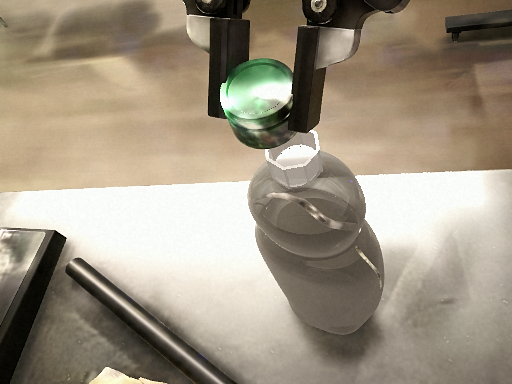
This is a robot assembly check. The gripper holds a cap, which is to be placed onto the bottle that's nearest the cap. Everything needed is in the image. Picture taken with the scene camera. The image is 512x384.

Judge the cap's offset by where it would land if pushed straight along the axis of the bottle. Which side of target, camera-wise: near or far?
Far.
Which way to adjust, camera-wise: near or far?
Near.
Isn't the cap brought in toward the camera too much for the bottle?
No
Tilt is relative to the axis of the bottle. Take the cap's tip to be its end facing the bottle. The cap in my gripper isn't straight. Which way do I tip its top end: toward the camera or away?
Away from the camera.
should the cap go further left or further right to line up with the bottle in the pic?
further right
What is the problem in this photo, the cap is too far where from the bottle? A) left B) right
A
